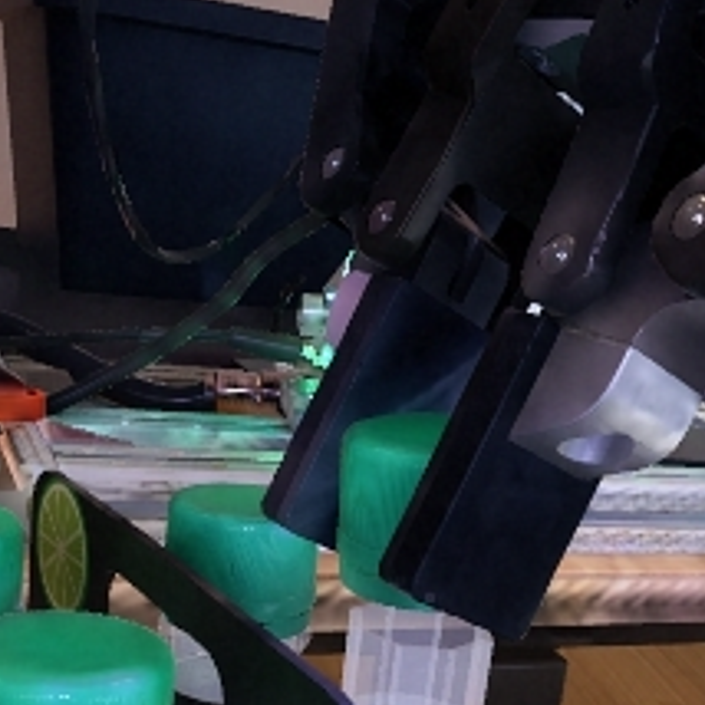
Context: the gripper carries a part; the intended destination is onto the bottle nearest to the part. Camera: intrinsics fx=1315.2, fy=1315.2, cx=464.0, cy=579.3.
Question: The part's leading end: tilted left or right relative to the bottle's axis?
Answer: right
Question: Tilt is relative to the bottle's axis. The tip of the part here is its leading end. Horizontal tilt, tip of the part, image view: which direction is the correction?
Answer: Left
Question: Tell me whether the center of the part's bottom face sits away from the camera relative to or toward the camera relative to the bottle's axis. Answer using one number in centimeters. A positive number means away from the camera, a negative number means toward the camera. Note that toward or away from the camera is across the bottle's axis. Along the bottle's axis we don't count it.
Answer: 0.01
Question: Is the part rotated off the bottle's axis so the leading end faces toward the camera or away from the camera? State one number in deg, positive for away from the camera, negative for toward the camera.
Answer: 2.6
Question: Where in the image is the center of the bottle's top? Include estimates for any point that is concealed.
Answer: (421, 624)
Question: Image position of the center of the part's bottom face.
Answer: (430, 578)
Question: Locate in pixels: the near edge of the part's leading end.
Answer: (426, 612)
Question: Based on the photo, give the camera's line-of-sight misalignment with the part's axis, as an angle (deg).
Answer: 69.5°
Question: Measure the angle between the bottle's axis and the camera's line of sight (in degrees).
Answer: 70.0°
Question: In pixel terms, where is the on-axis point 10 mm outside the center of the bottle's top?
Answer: (430, 556)
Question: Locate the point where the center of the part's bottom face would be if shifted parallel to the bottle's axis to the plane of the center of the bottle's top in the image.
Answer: (424, 624)
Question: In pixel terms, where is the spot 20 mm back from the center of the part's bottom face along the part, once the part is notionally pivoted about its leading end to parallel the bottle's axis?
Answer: (450, 437)
